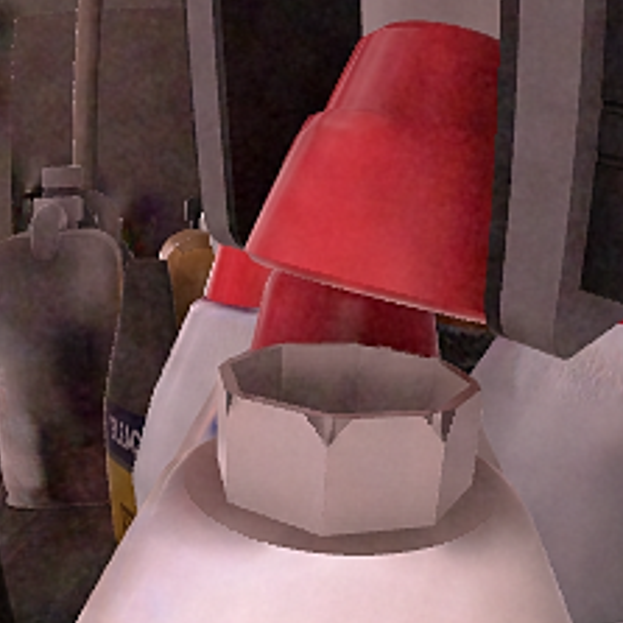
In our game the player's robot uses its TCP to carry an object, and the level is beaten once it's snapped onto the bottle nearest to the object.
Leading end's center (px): (398, 290)
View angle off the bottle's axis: 74°
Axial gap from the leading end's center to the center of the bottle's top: 8 mm
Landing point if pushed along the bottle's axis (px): (393, 361)

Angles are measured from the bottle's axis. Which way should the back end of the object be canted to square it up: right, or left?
It should be canted left.

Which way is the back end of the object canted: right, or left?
It's canted right.

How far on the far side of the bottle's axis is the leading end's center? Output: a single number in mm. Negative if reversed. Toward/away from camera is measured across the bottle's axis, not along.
6

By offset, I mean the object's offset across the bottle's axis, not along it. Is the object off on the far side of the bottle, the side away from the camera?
Yes

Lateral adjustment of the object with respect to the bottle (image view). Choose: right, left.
Left

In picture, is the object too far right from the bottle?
Yes

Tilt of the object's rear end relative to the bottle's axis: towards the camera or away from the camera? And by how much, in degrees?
5° away

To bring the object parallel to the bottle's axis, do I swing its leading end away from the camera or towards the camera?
Away
